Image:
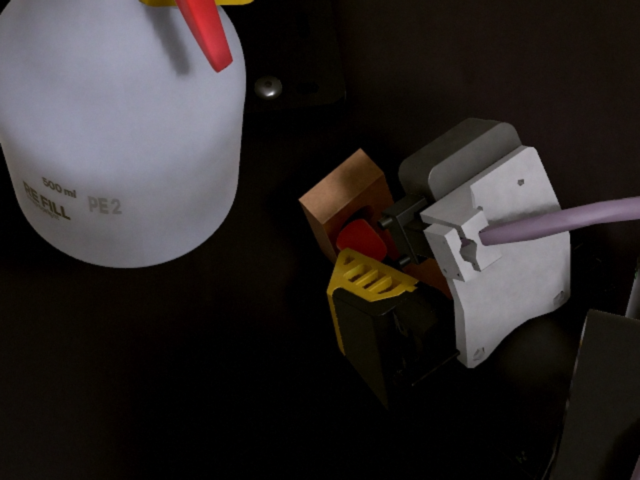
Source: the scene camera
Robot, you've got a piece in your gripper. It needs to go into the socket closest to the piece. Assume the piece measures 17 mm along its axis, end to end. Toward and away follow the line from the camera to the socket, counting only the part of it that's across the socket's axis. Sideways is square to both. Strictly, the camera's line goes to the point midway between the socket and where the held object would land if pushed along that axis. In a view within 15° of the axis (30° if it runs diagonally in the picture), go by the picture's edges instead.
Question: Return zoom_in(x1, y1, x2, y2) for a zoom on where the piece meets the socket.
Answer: zoom_in(290, 170, 410, 290)
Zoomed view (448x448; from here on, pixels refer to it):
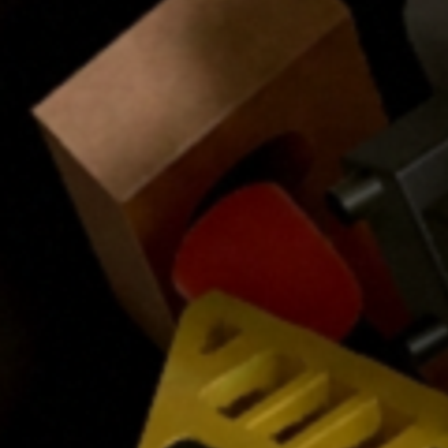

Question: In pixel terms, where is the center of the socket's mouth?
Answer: (249, 194)

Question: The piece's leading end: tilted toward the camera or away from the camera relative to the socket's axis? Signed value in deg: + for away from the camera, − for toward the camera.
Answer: 4

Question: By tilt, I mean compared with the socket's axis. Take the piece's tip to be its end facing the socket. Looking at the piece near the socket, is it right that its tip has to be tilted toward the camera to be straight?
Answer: Yes

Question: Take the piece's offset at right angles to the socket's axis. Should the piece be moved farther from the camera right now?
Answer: Yes

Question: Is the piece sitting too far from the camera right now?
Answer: No

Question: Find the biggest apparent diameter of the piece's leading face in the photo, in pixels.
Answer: 143 px

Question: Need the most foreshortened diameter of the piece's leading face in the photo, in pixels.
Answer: 65 px

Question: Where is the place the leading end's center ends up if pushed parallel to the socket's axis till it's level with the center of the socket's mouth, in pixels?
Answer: (206, 215)

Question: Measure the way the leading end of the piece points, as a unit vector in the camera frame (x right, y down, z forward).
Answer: [-0.62, -0.64, 0.46]

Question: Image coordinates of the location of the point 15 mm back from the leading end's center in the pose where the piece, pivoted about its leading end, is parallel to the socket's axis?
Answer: (312, 327)

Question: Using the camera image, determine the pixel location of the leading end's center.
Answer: (226, 236)

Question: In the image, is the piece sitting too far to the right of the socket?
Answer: No

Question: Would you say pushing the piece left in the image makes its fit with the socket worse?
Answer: Yes
